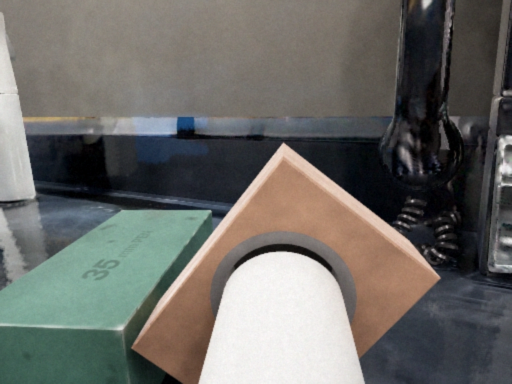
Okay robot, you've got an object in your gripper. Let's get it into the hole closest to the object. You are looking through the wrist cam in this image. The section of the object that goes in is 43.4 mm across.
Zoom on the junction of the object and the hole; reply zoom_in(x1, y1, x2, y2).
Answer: zoom_in(170, 154, 400, 384)
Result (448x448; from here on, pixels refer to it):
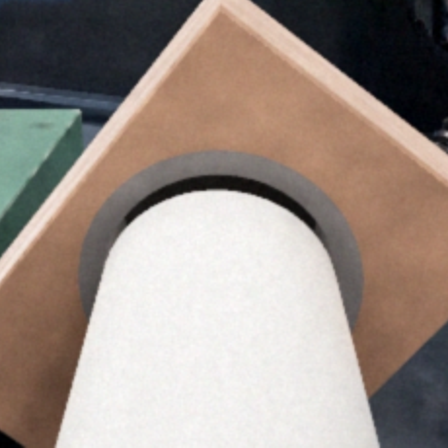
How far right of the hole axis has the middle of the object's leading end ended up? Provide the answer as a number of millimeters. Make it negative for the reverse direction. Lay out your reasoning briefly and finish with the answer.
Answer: Leading end at [218, 293], hole at [219, 284]
Gap along the axis ≈ 2.5 mm
Pushed straight in, it lands at [218, 287]
Its miss has a component of 0.7 px left
Scale that way ≈ 5.31 px/mm
Offset = 0.7 / 5.31 = 0.1 mm
Answer: -0.1
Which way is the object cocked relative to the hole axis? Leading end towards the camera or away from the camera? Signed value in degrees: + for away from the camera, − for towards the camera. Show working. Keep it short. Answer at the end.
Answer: If it were straight, the object would be seen about 30° from end-on
It's seen about 34° from end-on
Its rear end leans 34 - 30 = 4° away from the camera, so its leading end points towards the camera
Answer: -4
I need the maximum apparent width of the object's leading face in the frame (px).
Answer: 234
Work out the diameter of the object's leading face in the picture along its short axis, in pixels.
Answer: 202
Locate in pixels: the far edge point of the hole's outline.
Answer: [217, 386]
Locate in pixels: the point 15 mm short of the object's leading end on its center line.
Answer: [217, 345]
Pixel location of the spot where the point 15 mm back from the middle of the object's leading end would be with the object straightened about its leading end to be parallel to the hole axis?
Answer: [217, 341]
